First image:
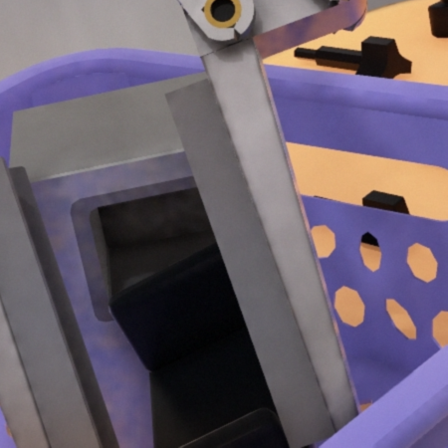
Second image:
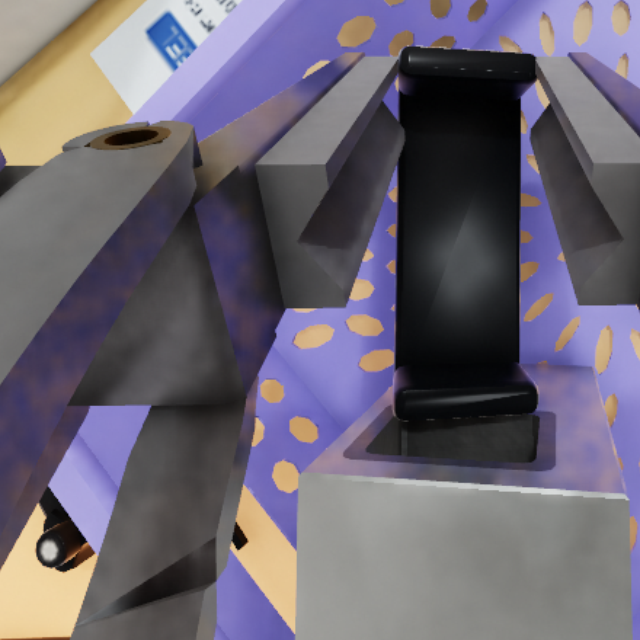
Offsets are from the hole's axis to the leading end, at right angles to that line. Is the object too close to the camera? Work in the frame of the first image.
No.
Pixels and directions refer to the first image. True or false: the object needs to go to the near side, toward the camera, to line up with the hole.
True
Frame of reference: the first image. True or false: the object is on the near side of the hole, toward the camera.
False
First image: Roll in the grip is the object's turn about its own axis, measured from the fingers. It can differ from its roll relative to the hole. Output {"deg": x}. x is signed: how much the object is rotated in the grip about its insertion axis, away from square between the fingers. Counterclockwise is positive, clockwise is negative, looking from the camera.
{"deg": 8}
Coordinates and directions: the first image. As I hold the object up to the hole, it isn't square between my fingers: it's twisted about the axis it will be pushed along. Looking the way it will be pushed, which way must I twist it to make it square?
Clockwise
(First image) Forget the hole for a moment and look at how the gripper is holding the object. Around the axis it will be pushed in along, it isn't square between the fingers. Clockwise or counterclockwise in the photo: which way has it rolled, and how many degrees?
counterclockwise, 8 degrees
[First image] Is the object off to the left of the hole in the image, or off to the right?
It's off to the right.
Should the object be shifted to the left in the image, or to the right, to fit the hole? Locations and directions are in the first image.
It should be shifted to the left.
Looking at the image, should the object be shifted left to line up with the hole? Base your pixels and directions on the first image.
Yes
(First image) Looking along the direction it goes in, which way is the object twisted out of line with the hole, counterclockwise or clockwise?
It's twisted 17° counterclockwise out of line.
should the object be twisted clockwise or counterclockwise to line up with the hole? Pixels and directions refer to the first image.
clockwise
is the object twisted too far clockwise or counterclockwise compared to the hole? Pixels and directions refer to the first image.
counterclockwise
